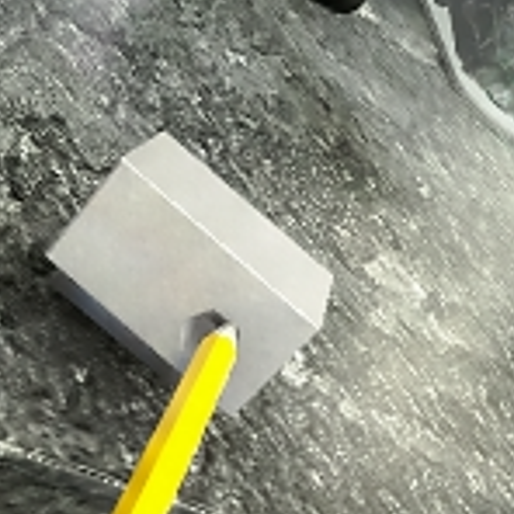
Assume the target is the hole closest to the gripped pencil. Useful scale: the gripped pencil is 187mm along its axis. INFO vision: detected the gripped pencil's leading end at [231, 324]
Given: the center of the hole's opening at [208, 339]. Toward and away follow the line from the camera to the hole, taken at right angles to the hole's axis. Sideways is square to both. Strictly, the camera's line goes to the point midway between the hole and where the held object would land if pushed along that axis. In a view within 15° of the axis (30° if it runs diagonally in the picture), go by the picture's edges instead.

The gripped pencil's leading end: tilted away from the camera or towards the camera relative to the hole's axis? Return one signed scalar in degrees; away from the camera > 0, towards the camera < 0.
-9
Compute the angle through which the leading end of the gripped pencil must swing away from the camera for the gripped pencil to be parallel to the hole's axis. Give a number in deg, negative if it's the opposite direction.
9
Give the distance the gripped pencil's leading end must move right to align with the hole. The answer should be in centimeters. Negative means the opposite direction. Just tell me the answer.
-0.26
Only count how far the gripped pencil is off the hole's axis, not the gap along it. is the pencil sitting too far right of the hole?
yes
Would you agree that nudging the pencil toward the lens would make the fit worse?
Yes
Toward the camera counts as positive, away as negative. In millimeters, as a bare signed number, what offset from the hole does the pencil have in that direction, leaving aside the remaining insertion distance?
6.4
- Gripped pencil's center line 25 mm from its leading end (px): [199, 389]
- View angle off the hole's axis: 24 deg
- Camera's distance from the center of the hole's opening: 19.4 cm
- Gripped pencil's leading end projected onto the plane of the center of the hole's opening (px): [232, 320]
